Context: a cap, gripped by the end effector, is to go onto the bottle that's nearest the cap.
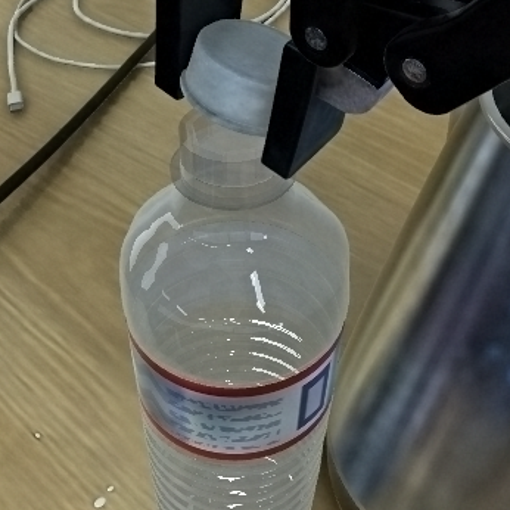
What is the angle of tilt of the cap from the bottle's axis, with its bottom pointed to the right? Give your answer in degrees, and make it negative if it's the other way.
-17
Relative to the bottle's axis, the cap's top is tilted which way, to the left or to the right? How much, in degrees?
right, 17 degrees
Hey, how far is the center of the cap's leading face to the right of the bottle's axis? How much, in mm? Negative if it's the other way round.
+2.7
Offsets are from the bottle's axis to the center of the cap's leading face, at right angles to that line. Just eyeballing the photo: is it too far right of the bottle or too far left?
It's too far right.
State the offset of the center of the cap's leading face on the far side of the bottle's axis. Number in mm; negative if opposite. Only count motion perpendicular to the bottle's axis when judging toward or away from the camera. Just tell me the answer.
-2.4
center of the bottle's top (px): [232, 127]
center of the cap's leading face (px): [243, 95]
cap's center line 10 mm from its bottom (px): [256, 57]
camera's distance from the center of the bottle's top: 17.8 cm
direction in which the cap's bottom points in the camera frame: [-0.18, 0.68, 0.71]
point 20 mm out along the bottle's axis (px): [230, 51]
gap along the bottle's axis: 10.3 mm
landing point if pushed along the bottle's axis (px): [244, 133]
